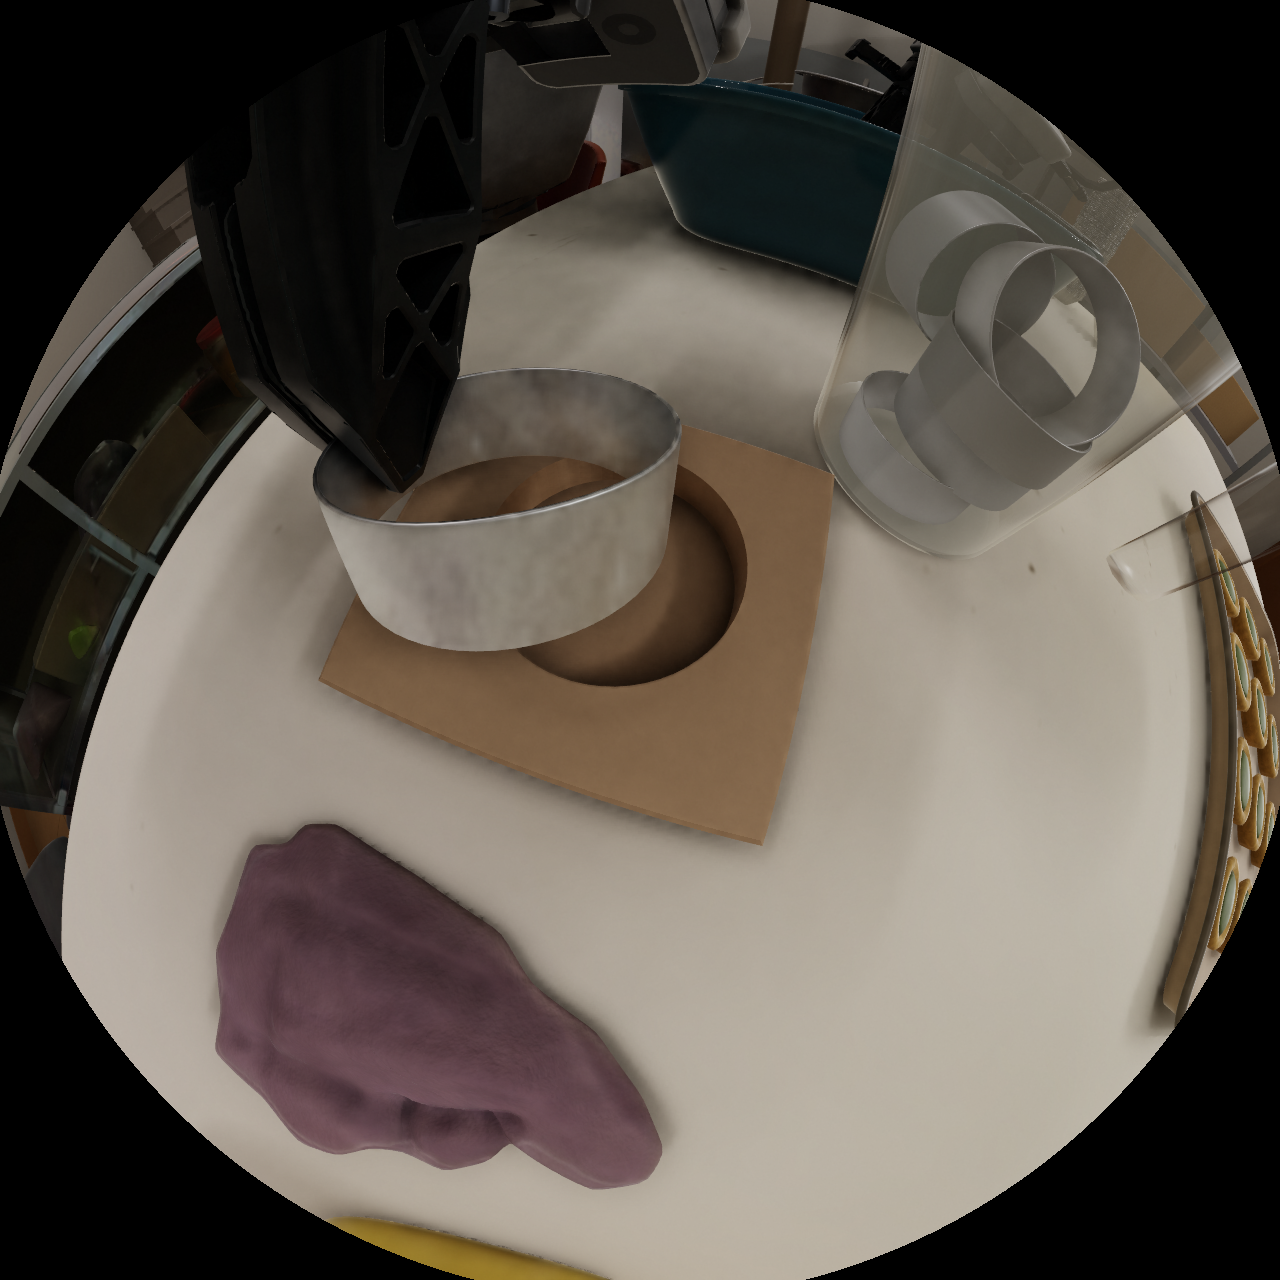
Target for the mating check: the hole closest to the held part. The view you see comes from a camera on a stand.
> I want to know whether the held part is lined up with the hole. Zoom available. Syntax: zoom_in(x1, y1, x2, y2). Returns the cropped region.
zoom_in(200, 210, 960, 970)
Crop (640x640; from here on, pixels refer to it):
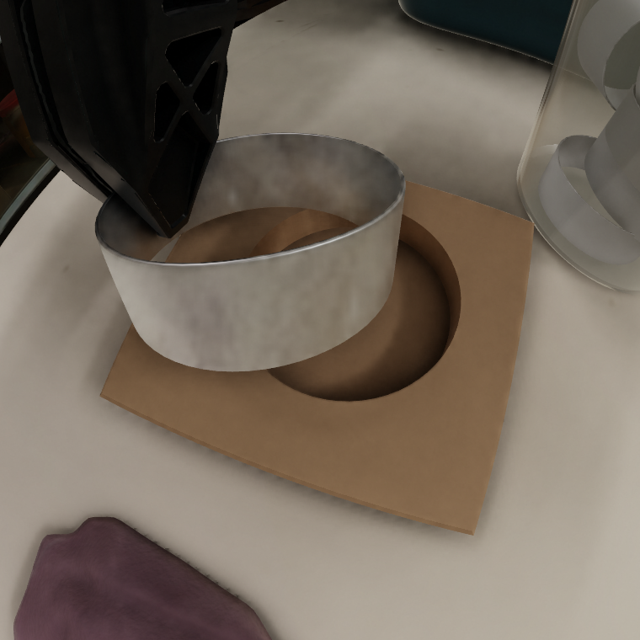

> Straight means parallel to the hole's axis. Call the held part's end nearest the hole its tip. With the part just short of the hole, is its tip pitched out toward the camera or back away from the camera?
Out toward the camera

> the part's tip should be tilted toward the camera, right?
no

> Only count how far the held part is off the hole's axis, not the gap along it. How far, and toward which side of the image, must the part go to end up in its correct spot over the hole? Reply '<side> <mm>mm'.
right 16.4mm

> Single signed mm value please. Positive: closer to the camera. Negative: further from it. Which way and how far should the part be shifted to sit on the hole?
-1.5

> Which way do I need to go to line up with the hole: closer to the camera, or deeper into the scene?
Deeper into the scene.
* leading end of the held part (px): [258, 266]
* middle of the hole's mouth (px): [348, 287]
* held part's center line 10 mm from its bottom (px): [251, 216]
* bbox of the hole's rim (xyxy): [236, 202, 460, 401]
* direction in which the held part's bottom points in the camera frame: [-0.07, 0.64, 0.76]
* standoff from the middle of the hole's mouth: 1.73 cm
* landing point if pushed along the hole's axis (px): [275, 309]
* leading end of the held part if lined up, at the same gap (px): [347, 241]
